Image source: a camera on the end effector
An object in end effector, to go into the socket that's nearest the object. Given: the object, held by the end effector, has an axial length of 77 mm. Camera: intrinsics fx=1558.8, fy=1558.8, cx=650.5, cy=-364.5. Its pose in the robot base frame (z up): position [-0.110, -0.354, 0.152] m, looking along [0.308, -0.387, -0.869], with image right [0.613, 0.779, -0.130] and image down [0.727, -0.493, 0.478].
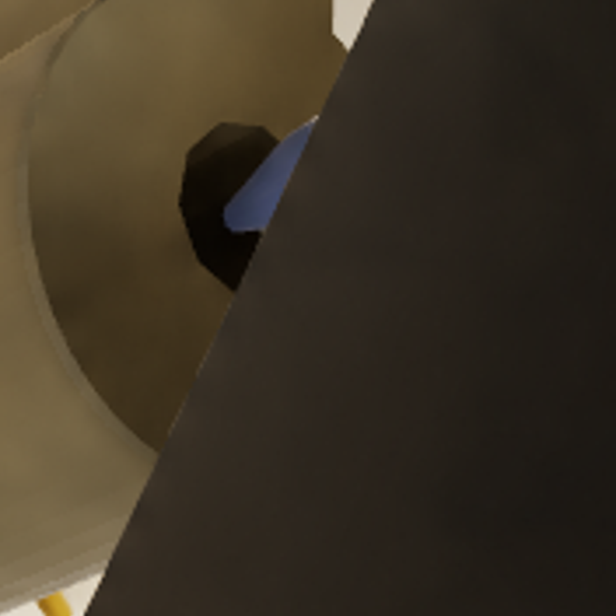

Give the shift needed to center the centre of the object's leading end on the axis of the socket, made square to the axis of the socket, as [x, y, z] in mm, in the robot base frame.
[2.0, 0.0, -3.1]
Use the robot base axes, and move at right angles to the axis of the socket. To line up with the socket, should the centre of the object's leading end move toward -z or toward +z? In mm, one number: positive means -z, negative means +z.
3.1
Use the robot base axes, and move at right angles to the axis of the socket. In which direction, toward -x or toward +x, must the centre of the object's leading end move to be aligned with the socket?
+x
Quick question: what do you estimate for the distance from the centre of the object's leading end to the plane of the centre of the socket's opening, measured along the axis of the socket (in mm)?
2.0 mm
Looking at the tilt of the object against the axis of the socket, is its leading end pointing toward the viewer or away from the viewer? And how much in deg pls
away, 1 degree
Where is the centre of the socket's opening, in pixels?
(251, 208)
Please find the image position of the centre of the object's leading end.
(235, 217)
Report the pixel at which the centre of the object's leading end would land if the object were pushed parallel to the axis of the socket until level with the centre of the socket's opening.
(215, 227)
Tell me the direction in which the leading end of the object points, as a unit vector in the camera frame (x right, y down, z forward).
[-0.76, 0.52, 0.39]
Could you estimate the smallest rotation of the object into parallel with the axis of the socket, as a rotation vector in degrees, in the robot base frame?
[0, 0, -2]
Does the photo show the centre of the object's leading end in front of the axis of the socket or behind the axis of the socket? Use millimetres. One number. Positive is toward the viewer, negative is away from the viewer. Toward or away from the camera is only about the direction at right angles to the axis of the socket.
3.7
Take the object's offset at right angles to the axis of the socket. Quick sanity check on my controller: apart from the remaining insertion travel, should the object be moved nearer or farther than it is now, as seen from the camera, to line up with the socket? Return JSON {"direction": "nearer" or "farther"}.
{"direction": "farther"}
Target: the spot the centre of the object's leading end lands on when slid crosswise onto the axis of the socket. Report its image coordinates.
(271, 198)
